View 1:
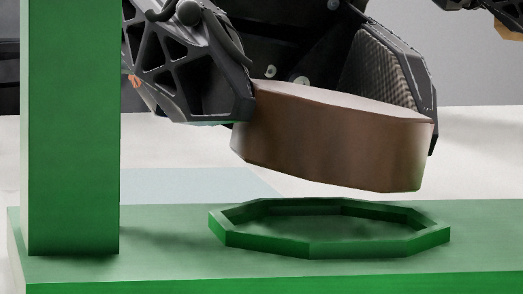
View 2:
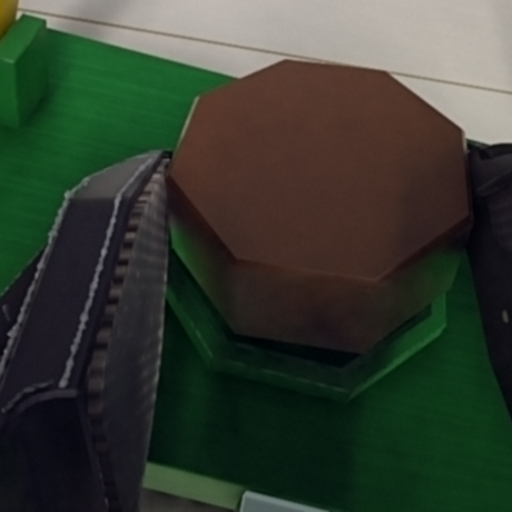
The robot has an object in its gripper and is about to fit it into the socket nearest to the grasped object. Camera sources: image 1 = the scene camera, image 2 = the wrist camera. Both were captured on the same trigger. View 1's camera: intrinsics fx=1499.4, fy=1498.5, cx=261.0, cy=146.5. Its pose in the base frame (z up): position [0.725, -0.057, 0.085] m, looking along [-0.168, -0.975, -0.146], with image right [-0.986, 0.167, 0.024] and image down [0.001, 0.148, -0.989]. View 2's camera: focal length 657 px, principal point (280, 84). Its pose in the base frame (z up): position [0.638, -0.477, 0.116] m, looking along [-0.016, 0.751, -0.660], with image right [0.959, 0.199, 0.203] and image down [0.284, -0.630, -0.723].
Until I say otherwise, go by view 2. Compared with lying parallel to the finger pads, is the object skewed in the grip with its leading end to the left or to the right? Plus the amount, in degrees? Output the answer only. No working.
0°
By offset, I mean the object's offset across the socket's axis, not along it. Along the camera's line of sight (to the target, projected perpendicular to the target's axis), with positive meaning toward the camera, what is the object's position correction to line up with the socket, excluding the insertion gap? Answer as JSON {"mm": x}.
{"mm": -5.5}
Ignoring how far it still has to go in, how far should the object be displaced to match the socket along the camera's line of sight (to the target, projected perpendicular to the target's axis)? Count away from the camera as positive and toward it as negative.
+5.5 mm
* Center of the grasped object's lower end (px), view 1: (322, 170)
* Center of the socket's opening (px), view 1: (327, 217)
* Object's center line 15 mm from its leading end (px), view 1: (335, 110)
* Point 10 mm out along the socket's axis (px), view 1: (329, 176)
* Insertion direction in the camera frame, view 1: [-0.02, 0.99, 0.15]
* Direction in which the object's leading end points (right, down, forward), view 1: [-0.20, 0.97, 0.12]
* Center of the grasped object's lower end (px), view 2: (314, 224)
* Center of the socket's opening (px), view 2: (304, 233)
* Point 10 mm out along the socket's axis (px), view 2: (317, 200)
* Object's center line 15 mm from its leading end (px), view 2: (320, 163)
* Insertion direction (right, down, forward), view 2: [-0.20, 0.72, 0.66]
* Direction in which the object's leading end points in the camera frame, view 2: [-0.03, 0.77, 0.64]
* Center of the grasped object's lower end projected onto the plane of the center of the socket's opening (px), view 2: (300, 258)
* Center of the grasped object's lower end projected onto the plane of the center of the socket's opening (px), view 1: (321, 213)
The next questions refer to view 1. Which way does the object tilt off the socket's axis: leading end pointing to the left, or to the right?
Left
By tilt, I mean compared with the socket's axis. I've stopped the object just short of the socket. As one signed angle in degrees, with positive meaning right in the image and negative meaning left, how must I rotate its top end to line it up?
-10°
